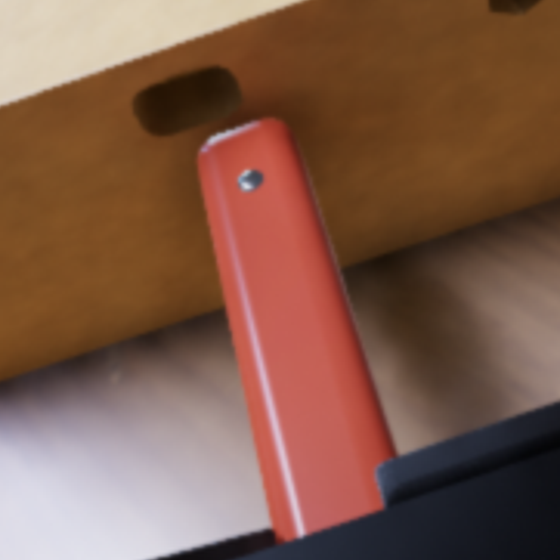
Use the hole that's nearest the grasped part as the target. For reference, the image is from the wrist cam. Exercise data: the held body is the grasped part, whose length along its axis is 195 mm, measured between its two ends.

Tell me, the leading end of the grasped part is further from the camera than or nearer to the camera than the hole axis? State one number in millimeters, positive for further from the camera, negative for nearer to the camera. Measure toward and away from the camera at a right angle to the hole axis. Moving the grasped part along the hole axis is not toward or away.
8.4
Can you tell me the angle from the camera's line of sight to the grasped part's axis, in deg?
47
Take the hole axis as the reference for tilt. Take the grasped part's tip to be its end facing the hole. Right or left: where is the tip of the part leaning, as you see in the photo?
left
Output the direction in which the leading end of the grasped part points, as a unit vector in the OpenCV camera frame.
[-0.22, -0.68, 0.70]
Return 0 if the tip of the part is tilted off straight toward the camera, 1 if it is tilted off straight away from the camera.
0
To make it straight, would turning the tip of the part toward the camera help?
No
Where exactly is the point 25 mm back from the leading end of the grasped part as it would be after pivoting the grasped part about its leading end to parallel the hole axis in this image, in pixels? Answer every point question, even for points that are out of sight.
x=269, y=254
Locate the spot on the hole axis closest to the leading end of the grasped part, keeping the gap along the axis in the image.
x=189, y=111
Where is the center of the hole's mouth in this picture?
x=187, y=101
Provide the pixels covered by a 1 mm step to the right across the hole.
6.1
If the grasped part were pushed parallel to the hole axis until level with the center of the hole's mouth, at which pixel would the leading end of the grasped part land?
x=242, y=128
